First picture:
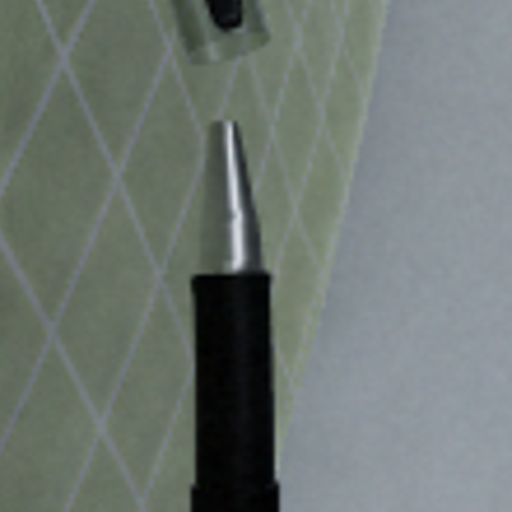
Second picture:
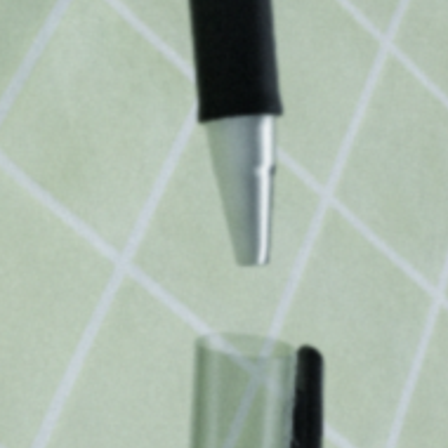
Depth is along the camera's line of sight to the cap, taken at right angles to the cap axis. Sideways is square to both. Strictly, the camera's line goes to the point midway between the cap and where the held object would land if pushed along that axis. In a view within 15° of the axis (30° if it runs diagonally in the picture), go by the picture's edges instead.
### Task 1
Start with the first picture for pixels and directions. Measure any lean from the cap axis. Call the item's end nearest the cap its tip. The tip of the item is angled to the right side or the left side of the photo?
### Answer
It is angled to the right side.
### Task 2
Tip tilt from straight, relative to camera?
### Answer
3° toward the camera.
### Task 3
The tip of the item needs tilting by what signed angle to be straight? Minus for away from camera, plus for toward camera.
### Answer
-3°
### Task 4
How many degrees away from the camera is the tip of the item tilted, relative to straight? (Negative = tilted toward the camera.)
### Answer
-3°
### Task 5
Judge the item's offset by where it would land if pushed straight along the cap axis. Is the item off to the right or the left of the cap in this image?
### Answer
The left
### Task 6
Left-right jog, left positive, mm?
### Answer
-2.6 mm
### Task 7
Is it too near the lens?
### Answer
Yes
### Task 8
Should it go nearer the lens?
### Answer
No
